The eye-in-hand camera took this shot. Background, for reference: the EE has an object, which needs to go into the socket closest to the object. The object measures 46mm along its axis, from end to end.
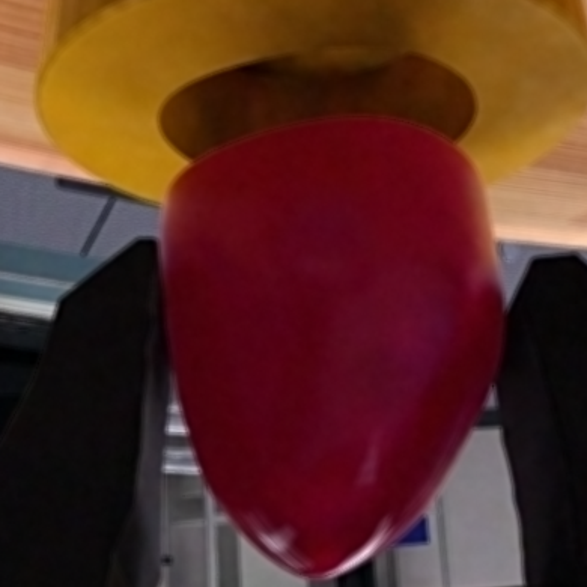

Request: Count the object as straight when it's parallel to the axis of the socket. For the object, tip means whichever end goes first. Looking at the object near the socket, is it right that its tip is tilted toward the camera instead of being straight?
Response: No
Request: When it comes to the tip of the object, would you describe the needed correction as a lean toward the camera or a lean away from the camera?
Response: Toward
